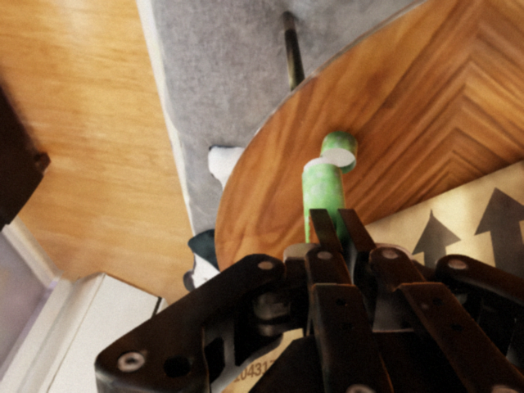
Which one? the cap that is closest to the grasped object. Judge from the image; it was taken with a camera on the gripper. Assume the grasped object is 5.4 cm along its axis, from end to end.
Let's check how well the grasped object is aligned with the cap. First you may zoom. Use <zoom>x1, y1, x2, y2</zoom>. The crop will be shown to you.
<zoom>240, 80, 400, 240</zoom>
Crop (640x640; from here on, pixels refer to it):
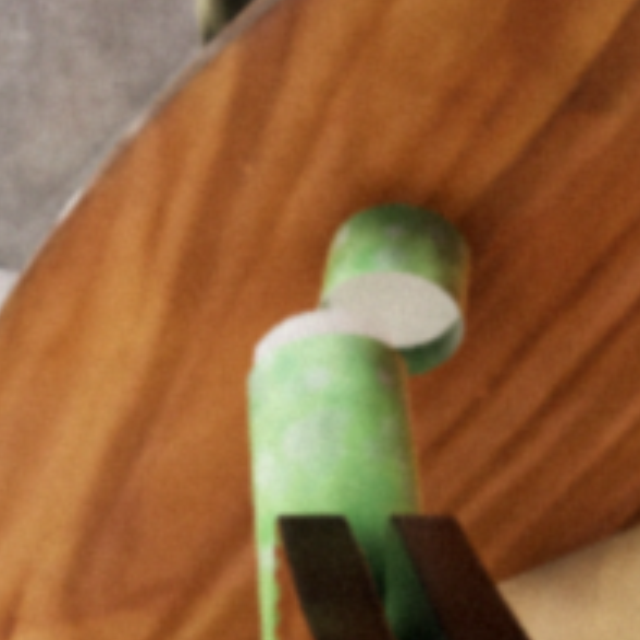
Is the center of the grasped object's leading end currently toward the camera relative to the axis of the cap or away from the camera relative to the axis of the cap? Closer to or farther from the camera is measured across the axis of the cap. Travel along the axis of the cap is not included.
Toward
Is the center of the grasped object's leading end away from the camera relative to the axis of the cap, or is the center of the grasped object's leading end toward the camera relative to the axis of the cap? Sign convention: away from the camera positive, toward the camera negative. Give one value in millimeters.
-10
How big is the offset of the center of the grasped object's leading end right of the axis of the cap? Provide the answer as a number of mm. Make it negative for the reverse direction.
-7
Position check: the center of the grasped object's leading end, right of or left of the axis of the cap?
Left
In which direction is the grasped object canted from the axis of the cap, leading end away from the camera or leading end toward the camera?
Toward
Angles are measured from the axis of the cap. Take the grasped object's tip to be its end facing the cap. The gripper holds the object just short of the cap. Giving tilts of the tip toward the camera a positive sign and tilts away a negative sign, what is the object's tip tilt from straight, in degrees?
+10.0°
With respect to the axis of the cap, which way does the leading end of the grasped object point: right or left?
Left
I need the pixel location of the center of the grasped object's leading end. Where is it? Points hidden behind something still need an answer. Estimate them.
(323, 346)
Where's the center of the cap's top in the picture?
(393, 300)
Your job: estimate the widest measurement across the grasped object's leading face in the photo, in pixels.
141 px
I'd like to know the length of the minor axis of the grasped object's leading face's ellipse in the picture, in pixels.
80 px
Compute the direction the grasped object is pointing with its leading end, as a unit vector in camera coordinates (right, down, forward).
[-0.01, -0.86, 0.51]
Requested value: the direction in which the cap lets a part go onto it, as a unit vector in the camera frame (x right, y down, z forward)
[0.21, -0.74, 0.64]
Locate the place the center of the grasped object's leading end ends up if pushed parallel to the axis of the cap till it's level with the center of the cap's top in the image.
(343, 232)
